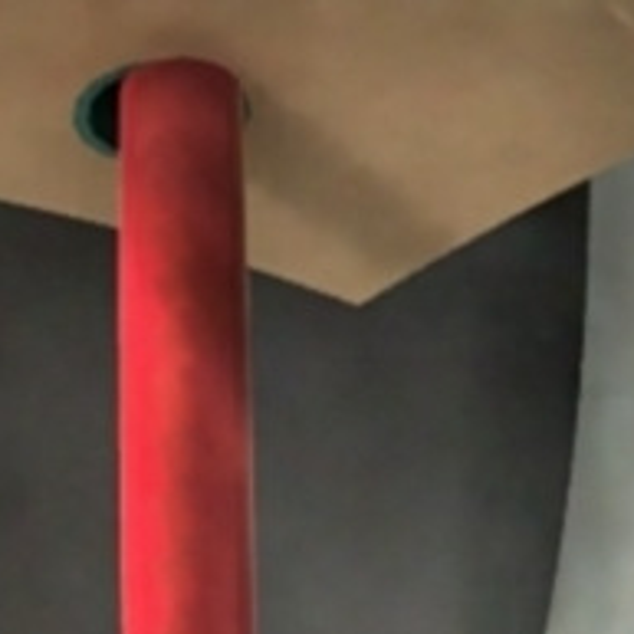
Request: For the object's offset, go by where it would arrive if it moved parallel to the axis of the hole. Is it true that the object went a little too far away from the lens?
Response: No
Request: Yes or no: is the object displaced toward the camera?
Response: Yes
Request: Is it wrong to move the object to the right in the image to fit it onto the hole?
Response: Yes
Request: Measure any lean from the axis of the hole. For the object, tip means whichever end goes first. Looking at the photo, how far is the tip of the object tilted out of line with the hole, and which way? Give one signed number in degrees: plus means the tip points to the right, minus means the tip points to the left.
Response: 2°
